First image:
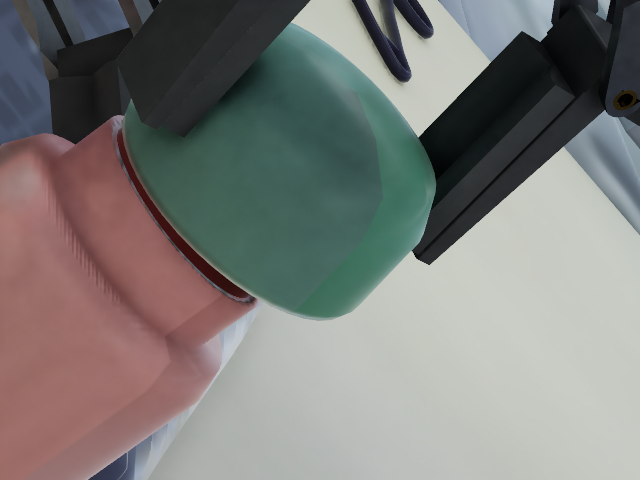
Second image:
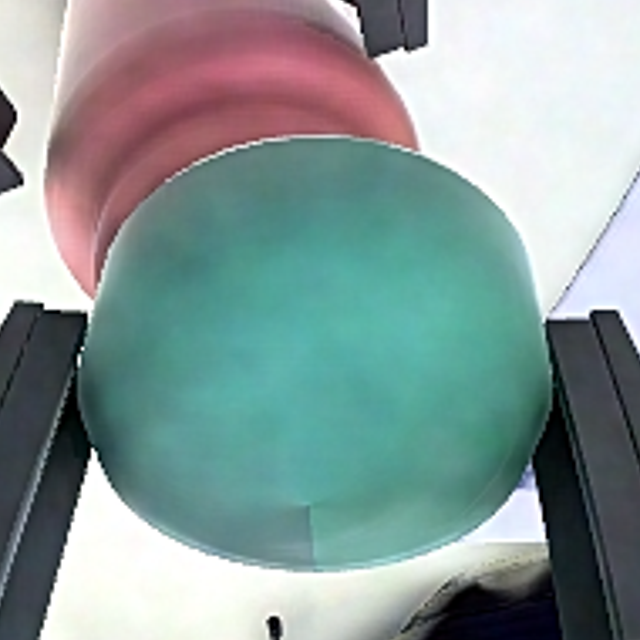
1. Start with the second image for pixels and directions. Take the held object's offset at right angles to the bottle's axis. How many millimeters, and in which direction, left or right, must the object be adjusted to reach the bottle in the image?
9.1 mm, left
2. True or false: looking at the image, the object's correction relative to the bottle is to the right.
False
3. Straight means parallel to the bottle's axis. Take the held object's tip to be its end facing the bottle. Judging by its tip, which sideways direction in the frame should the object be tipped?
Left
